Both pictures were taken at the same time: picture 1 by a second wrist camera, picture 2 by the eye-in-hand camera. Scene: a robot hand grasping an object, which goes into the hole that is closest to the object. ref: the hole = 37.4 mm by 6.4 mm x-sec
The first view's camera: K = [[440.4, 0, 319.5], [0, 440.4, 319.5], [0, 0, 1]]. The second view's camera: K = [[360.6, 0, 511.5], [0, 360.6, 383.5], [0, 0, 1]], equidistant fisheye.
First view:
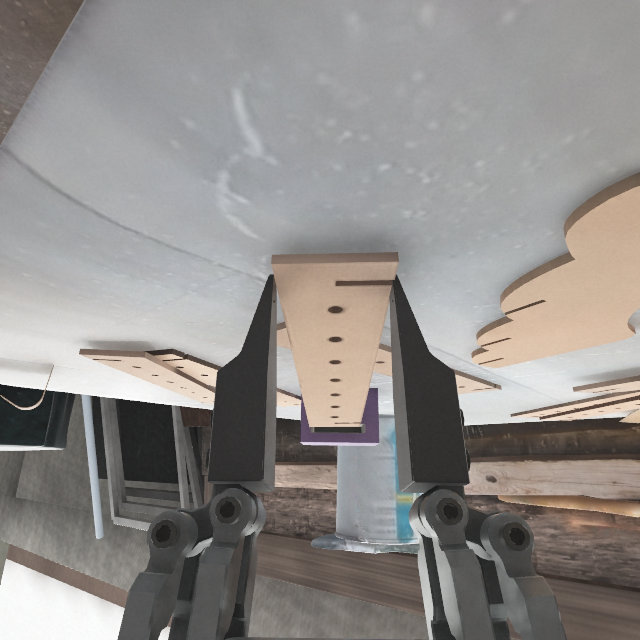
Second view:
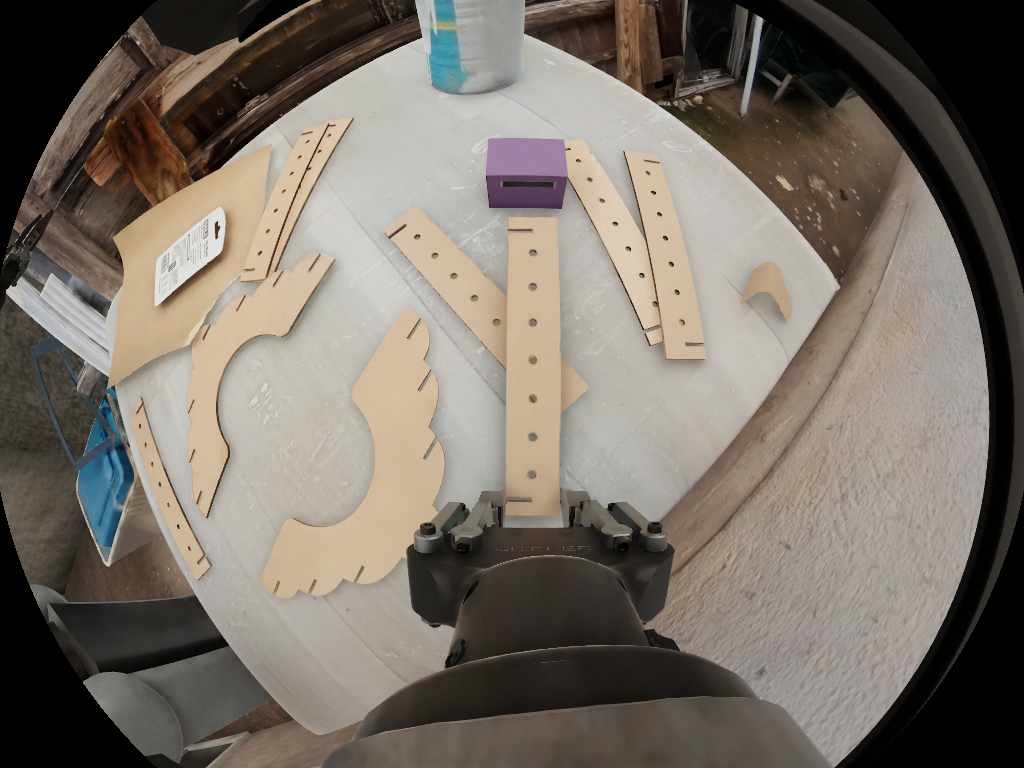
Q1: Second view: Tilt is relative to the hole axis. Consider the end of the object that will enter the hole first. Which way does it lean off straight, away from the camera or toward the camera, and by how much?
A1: Toward the camera, 7°
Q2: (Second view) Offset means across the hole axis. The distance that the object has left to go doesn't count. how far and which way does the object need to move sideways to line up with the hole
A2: 2.5 mm left
